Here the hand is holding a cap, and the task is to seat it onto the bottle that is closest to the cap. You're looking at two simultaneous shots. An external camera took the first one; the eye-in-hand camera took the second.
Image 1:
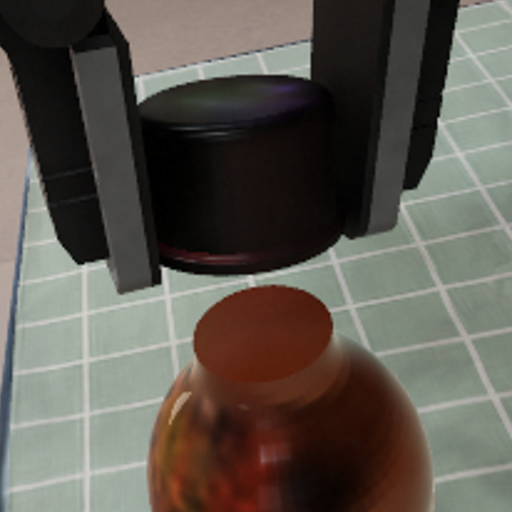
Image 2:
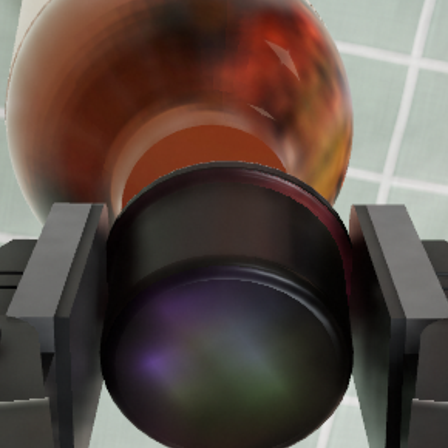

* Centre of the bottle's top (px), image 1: (261, 331)
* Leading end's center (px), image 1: (241, 231)
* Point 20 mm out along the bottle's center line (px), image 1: (245, 242)
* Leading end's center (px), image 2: (229, 268)
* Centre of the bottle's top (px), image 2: (208, 207)
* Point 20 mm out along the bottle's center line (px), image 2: (224, 261)
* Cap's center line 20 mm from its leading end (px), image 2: (226, 365)
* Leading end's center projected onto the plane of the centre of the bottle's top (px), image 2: (210, 208)
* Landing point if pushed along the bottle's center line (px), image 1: (259, 331)
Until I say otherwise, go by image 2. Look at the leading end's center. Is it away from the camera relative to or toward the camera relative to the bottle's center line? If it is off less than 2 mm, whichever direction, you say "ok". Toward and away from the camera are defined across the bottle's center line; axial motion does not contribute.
ok
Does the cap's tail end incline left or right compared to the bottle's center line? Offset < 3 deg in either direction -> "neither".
Left
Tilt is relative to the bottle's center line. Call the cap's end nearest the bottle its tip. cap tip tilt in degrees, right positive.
11
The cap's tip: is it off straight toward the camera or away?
Toward, by 8°.
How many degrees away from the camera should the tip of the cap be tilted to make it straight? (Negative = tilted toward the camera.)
8°
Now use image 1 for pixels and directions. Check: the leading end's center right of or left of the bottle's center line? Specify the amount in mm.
0 mm
